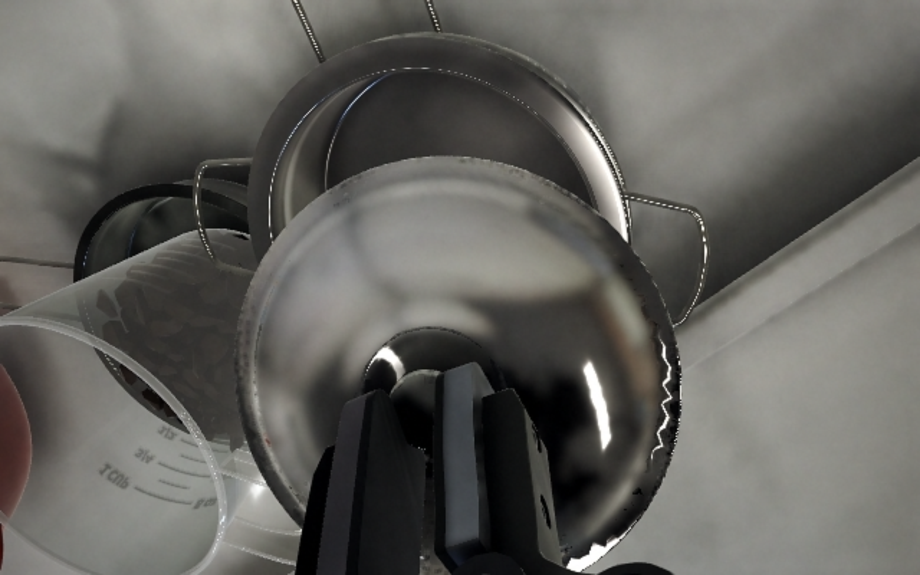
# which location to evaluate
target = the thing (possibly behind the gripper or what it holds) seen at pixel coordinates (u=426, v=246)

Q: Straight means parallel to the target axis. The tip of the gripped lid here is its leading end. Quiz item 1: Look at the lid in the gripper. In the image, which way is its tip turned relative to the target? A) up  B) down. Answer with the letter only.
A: B
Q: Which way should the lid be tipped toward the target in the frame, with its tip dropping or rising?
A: rising
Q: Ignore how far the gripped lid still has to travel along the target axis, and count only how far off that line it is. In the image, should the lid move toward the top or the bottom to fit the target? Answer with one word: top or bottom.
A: top
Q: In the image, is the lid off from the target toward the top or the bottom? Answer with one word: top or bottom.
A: bottom
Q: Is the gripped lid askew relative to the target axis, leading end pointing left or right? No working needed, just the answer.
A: Left
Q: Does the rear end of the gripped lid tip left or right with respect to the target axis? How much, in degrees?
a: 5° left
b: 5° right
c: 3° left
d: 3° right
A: d
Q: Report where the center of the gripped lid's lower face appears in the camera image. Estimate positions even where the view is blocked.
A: (445, 387)
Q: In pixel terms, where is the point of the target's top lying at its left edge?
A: (245, 227)
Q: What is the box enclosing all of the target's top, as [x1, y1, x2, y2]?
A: [245, 38, 631, 412]
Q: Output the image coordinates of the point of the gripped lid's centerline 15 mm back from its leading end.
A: (427, 409)
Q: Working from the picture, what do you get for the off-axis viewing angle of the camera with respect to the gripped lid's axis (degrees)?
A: 20°
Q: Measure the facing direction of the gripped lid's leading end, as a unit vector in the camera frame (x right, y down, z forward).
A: [0.19, -0.14, 0.97]
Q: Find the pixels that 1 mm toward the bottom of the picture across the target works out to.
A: 3.7
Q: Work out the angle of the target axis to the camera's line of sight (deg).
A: 28°
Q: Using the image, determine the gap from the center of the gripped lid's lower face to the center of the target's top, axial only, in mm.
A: 38.0 mm
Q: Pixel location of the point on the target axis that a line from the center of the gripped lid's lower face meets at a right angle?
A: (371, 316)
